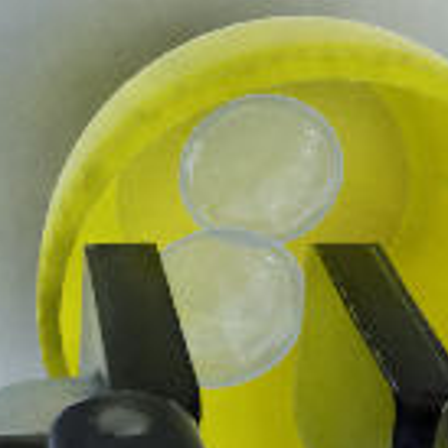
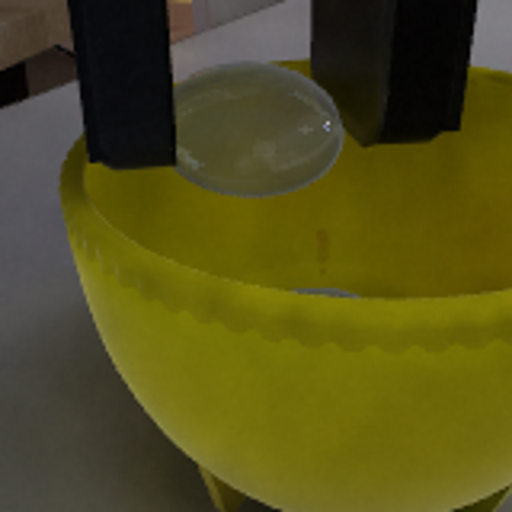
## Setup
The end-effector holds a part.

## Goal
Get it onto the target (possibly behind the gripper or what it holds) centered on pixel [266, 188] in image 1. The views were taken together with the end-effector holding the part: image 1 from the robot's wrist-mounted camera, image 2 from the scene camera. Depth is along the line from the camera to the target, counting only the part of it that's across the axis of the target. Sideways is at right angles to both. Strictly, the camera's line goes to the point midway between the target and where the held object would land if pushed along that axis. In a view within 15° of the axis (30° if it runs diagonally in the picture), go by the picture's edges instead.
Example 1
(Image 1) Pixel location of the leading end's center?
[214, 294]
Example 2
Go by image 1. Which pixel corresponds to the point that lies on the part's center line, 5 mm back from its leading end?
[221, 323]
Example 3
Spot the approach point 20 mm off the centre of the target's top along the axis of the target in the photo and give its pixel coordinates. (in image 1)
[293, 260]
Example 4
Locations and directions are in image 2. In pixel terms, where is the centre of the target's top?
[320, 311]
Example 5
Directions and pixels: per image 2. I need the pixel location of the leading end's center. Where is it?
[246, 148]
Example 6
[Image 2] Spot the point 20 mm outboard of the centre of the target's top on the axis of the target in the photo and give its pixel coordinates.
[325, 166]
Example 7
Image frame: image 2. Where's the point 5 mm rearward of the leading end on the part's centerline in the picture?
[248, 105]
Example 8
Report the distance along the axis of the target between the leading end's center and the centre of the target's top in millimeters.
24.0 mm
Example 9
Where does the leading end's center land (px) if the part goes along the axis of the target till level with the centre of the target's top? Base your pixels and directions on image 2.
[252, 329]
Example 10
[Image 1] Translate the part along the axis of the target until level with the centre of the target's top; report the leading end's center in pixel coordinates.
[190, 204]
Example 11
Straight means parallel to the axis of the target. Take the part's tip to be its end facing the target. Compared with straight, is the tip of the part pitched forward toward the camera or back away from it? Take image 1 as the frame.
The tip is pitched forward toward the camera.
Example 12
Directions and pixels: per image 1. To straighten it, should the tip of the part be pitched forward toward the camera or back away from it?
The tip should be pitched back away from the camera.
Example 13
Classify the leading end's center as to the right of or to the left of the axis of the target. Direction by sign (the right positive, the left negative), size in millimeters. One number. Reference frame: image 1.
-9.2
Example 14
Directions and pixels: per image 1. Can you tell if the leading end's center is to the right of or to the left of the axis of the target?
Left
